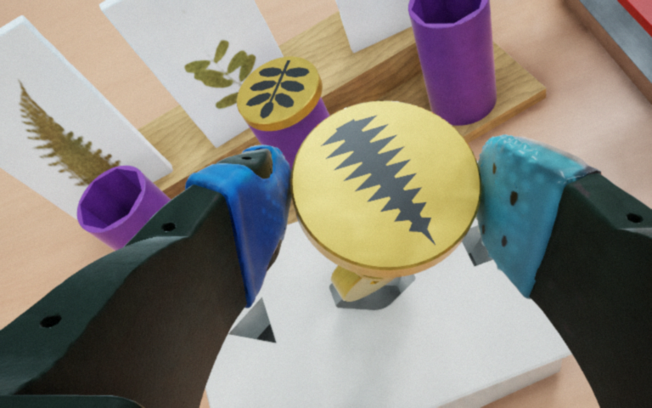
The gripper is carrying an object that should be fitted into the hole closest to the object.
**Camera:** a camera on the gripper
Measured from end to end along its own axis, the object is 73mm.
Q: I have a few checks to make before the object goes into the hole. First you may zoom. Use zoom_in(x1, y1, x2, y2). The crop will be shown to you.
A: zoom_in(290, 110, 510, 330)
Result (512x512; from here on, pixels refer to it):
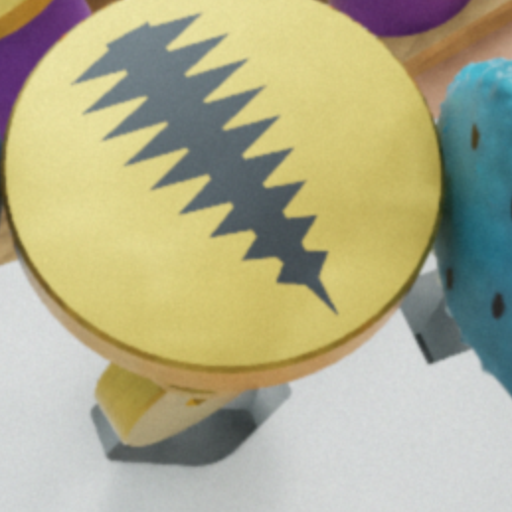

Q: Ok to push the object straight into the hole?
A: Yes. It's lined up and straight, so slide it straight in.

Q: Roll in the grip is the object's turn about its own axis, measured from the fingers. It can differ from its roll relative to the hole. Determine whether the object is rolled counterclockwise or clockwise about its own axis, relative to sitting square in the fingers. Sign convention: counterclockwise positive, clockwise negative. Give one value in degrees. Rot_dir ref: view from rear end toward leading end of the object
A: +31

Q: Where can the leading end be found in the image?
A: (192, 394)

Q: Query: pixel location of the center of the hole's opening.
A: (191, 402)

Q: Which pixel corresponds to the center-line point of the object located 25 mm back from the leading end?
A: (199, 336)

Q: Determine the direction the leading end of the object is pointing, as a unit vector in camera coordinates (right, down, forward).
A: [0.05, 0.42, 0.91]

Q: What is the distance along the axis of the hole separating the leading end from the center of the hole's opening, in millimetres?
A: 4

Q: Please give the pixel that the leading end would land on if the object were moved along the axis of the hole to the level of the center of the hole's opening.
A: (191, 402)

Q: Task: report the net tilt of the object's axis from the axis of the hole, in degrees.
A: 1
